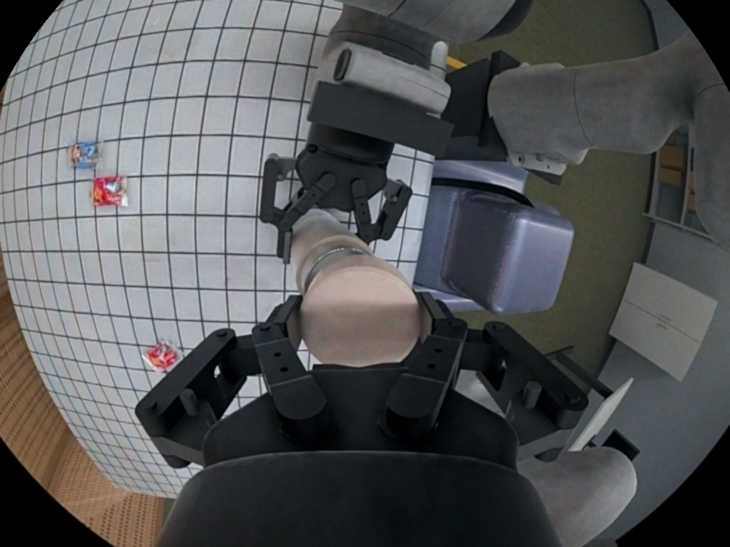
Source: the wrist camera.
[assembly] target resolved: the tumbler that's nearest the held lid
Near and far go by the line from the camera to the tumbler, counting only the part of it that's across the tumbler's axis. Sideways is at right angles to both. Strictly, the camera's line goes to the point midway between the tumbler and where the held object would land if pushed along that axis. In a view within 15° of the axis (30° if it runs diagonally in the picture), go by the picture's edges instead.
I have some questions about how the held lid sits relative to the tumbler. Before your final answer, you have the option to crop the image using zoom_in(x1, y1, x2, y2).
zoom_in(250, 190, 440, 380)
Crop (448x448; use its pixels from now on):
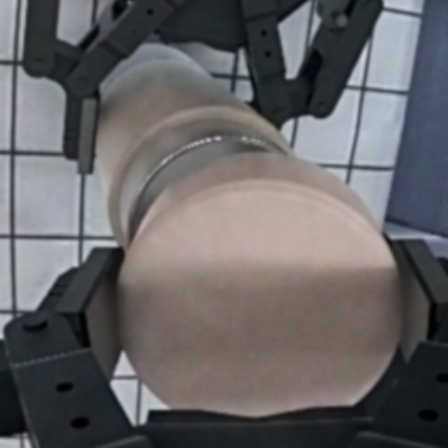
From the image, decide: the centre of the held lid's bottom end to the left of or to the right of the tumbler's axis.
Right
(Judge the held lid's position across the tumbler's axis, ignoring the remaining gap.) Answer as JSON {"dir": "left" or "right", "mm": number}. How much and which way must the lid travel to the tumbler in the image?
{"dir": "left", "mm": 1.4}
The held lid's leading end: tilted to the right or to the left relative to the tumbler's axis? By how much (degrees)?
Right, 13°
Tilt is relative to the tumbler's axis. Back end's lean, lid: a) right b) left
b
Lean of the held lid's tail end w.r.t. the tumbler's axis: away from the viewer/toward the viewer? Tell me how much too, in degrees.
Toward, 11°
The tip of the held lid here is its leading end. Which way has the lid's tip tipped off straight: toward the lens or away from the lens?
Away from the lens, by 11°.
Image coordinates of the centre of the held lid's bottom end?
(259, 275)
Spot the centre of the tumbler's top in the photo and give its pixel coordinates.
(224, 229)
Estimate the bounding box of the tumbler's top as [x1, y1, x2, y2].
[126, 134, 316, 314]
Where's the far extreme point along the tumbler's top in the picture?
(268, 299)
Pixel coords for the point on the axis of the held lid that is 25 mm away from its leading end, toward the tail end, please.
(259, 322)
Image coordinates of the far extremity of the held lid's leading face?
(313, 370)
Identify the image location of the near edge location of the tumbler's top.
(175, 149)
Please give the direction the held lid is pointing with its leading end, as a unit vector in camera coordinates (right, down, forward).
[-0.02, -0.30, 0.95]
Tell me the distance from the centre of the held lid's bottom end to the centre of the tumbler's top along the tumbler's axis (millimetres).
29.2 mm
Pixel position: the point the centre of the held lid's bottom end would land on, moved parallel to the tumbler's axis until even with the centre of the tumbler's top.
(230, 229)
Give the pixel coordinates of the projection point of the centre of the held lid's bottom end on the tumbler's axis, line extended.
(252, 275)
